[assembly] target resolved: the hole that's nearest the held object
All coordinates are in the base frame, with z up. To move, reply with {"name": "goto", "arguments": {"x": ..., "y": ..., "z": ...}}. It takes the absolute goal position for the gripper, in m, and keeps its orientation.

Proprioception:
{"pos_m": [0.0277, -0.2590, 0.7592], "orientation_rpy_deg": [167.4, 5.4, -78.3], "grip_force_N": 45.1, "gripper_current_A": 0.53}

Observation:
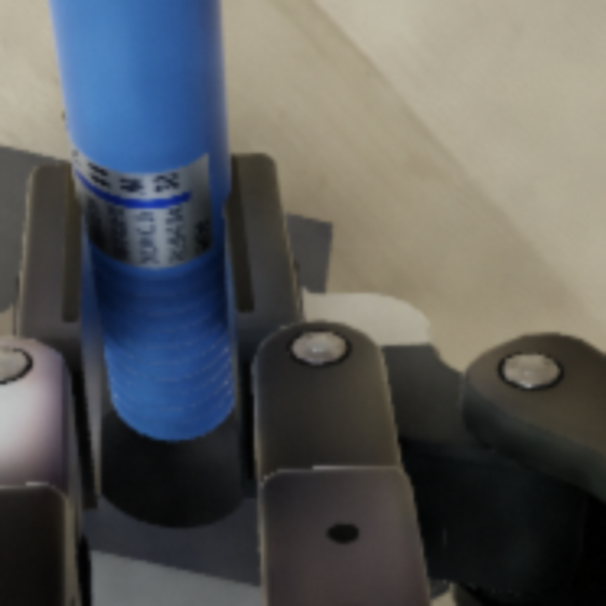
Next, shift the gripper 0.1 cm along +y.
{"name": "goto", "arguments": {"x": 0.0277, "y": -0.2580, "z": 0.7592}}
